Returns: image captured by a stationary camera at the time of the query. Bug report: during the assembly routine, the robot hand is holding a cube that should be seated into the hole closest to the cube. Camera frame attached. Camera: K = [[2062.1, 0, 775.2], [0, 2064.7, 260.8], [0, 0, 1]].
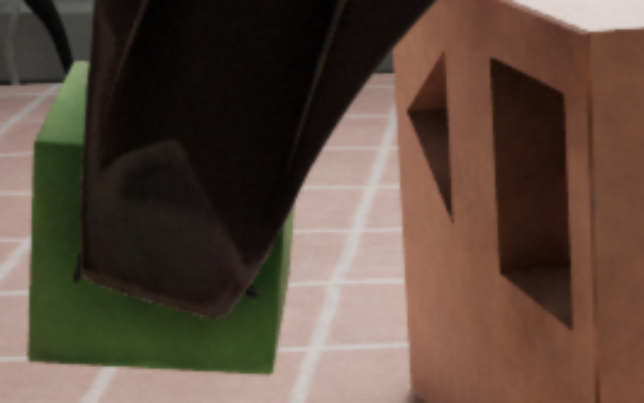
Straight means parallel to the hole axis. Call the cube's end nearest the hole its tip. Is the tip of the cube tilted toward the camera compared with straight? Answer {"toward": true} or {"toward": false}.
{"toward": true}
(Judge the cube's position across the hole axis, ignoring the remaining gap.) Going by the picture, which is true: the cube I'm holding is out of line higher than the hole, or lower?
lower
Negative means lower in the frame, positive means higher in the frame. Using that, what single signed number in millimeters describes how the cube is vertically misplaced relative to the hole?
-1.3 mm
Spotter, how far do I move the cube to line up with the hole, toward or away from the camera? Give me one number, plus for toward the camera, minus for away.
+8.0 mm
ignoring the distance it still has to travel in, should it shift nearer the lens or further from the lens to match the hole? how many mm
nearer the lens, 8.0 mm
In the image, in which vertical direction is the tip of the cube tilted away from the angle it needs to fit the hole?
Down
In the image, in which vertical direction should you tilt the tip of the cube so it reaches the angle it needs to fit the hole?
Up
